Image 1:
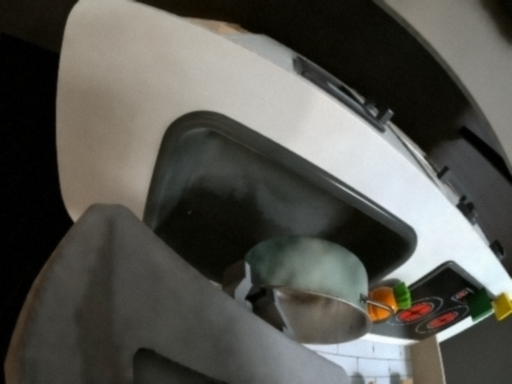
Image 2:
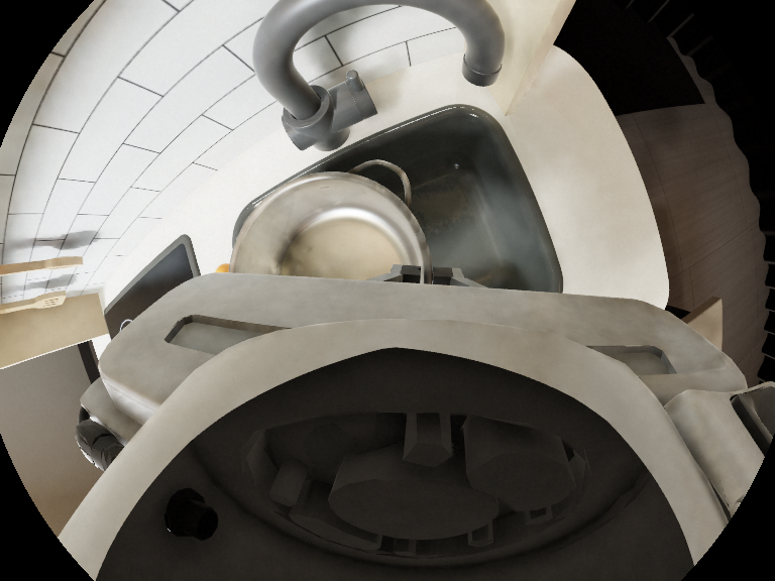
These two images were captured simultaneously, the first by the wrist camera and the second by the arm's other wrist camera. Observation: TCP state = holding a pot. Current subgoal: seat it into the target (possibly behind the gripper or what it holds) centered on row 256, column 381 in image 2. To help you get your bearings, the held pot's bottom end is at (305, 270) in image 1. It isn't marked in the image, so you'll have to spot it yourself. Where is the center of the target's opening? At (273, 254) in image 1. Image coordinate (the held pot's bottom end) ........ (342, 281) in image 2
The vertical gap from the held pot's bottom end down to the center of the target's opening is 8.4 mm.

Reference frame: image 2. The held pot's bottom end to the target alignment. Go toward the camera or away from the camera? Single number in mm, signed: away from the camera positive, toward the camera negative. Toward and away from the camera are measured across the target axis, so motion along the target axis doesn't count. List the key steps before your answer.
Image 2: leading end at (342, 281), target at (381, 256)
Image 1: leading end at (305, 270), target at (273, 254)
Let g be the gap along the axis, d the offset away from image 2's camera, and s the offset downward in image 2
s ≈ 11.1 mm
In image 2 it looks 28.6 mm out along the axis: 0.19 g + 0.97 d - 0.14 s = 28.6
In image 1 it looks 11.8 mm out along the axis: 0.79 g + 0.36 d - 0.49 s = 11.8
Solving: g = 8.4 mm, d = 29.4 mm
So: -29.4
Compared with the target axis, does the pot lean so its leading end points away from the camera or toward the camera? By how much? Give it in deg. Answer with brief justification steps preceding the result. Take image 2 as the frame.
If it were straight, the pot would be seen about 20° from end-on
It's seen about 16° from end-on
Its rear end leans 20 - 16 = 4° toward the camera, so its leading end points away from the camera
So: Away, 4°
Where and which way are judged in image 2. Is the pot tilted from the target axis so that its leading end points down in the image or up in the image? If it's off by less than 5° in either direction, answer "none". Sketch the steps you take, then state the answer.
Leading end at (342, 281)
10 mm back along its center line: (338, 281)
If it were straight, that would be at (338, 283)
The difference has a component of 2.0 px up in the image
At about 1.48 px/mm, that's 2.0 / 1.48 = 1.4 mm
Its rear end leans asin(1.4 / 10) = 8° that way, so its leading end points down in the image
So: Down
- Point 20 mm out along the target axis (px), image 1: (271, 272)
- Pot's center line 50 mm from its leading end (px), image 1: (294, 321)
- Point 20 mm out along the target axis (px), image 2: (375, 257)
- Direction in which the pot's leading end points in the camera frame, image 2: [0.11, 0.01, 0.99]
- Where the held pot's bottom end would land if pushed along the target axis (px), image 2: (346, 280)
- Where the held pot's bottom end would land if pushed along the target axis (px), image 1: (305, 262)
